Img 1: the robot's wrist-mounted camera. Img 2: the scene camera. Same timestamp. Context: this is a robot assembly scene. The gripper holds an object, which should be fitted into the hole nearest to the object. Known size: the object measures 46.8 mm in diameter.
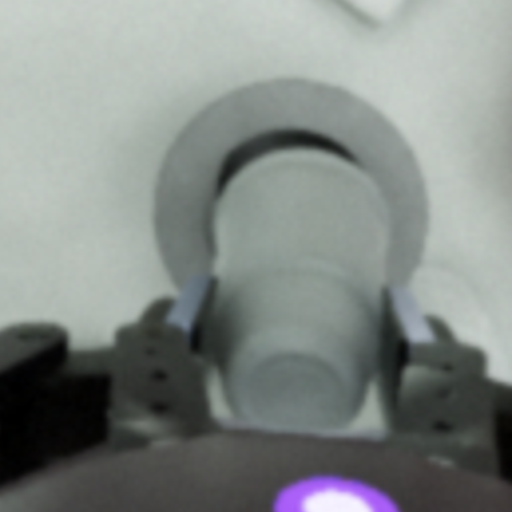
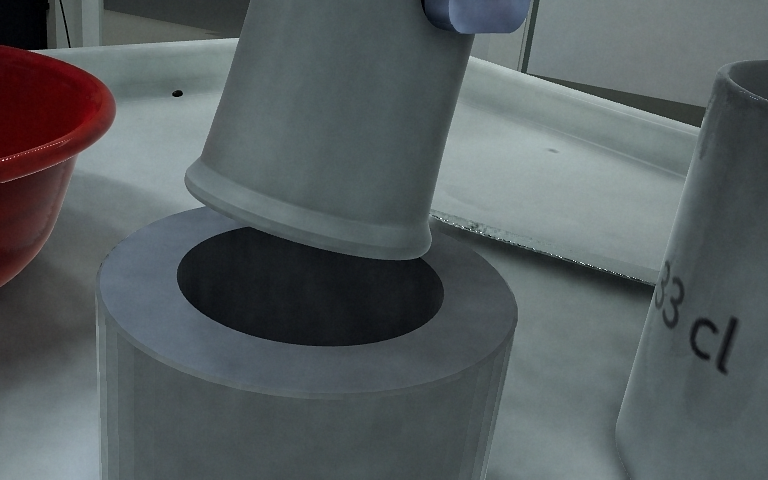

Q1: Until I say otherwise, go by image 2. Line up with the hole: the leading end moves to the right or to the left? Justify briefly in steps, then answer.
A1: Leading end at (308, 215), hole at (312, 276)
Gap along the axis ≈ 11.1 mm
Pushed straight in, it lands at (303, 268)
Its miss has a component of 9.9 px to the left
Scale that way ≈ 5.28 px/mm
Offset = 9.9 / 5.28 = 1.9 mm
Answer: right
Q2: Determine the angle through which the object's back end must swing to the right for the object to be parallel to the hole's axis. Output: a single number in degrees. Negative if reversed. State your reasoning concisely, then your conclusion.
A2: Leading end at (308, 215)
30 mm back along its center line: (353, 57)
If it were straight, that would be at (322, 54)
The difference has a component of 31.7 px to the right
At about 5.72 px/mm, that's 31.7 / 5.72 = 5.5 mm
Its back end leans asin(5.5 / 30) = 11° that way, so its leading end points to the left
Answer: -11
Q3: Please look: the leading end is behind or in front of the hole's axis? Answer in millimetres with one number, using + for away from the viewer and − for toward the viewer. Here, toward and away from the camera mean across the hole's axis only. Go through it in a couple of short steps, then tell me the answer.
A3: Leading end at (308, 215), hole at (312, 276)
Gap along the axis ≈ 11.1 mm
Pushed straight in, it lands at (303, 268)
Its miss has a component of 7.1 px away from the viewer
Scale that way ≈ 2.35 px/mm
Offset = 7.1 / 2.35 = 3.0 mm
Answer: +3.0
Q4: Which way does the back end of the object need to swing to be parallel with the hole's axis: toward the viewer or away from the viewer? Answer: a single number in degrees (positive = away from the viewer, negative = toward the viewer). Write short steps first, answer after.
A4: If it were straight, the object would be seen about 67° from end-on
It's seen about 78° from end-on
Its back end leans 78 - 67 = 11° away from the viewer, so its leading end points toward the viewer
Answer: -11
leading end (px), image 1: (301, 227)
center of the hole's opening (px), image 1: (289, 216)
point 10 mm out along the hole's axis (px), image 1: (288, 223)
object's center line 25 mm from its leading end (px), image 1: (299, 273)
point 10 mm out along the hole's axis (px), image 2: (317, 228)
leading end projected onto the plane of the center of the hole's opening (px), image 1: (301, 219)
